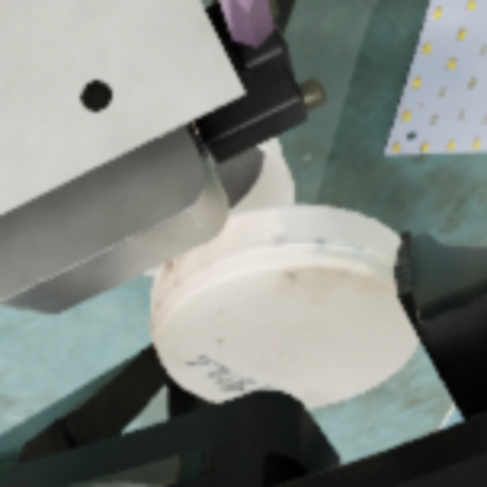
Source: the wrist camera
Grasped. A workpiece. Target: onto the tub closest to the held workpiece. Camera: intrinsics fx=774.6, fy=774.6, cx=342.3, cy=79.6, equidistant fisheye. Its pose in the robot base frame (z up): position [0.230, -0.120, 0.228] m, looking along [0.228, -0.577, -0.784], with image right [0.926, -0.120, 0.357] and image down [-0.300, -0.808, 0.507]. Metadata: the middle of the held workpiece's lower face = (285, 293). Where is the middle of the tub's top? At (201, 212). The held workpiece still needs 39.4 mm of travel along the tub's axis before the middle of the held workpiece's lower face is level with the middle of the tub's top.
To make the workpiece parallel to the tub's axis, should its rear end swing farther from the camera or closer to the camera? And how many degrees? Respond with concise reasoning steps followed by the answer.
If it were straight, the workpiece would be seen about 50° from end-on
It's seen about 53° from end-on
Its rear end leans 53 - 50 = 3° farther from the camera, so its leading end points closer to the camera
=> closer, 3 deg

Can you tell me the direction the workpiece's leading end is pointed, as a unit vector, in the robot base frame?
[0.22, 0.05, -0.97]

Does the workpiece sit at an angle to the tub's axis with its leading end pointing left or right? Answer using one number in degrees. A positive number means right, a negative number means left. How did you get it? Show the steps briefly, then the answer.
Leading end at (285, 293)
10 mm back along its center line: (289, 328)
If it were straight, that would be at (298, 324)
The difference has a component of 9.7 px left
At about 4.4 px/mm, that's 9.7 / 4.4 = 2.2 mm
Its rear end leans asin(2.2 / 10) = 13° that way, so its leading end points right
=> 13

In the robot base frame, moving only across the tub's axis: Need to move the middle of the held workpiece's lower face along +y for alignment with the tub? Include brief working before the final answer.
Move right ≈ -12.1 mm, along [1.00, 0.05, 0.00]
Move farther from the camera ≈ 2.1 mm, along [0.05, -1.00, 0.00]
y: -12.1 × 0.05 + 2.1 × -1.0 = -2.7 mm
=> no

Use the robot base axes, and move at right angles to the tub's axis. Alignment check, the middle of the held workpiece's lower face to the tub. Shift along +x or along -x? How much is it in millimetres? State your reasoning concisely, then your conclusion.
Move right ≈ -12.1 mm, along [1.00, 0.05, 0.00]
Move farther from the camera ≈ 2.1 mm, along [0.05, -1.00, 0.00]
x: -12.1 × 1.0 + 2.1 × 0.05 = -12.0 mm
=> -x, 12.0 mm

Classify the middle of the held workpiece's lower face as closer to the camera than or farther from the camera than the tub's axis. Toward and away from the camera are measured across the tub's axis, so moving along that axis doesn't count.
closer

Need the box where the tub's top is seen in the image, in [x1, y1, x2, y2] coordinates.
[105, 132, 294, 281]

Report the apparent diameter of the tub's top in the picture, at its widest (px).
192 px

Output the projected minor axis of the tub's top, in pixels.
143 px

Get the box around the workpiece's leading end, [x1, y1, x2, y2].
[151, 201, 415, 364]

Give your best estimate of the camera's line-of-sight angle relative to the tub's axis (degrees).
42 deg

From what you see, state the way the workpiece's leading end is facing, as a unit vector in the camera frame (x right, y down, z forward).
[-0.15, -0.60, 0.79]

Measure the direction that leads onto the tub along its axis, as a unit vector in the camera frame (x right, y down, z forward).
[-0.36, -0.51, 0.78]

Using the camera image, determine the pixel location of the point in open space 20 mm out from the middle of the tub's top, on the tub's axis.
(219, 262)

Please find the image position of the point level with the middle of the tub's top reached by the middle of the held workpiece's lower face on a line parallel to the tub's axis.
(241, 191)
